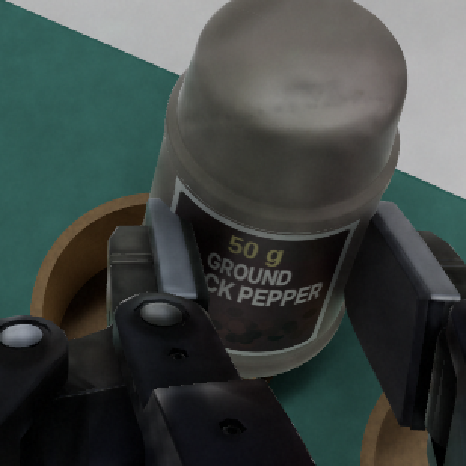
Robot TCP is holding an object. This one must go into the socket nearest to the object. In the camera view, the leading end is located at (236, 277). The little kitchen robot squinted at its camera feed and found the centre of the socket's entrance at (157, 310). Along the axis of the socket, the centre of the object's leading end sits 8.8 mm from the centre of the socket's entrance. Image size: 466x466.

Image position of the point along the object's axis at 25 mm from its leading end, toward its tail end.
(256, 211)
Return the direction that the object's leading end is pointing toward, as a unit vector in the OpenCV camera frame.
[-0.03, 0.60, 0.80]
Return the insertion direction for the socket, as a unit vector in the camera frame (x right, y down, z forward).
[0.04, 0.42, 0.91]
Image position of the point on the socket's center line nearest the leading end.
(158, 300)
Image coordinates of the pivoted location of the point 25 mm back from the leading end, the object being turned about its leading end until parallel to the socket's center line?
(249, 238)
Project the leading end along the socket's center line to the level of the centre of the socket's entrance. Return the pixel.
(232, 289)
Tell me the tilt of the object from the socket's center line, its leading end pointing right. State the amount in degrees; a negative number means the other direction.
-1
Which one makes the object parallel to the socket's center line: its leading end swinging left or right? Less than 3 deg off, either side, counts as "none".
none
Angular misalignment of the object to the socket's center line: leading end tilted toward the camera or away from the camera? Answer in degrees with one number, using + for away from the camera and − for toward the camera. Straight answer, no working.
-13
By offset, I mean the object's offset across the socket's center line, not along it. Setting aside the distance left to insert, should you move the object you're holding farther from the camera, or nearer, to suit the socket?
Nearer
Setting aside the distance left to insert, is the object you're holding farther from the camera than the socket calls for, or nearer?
Farther
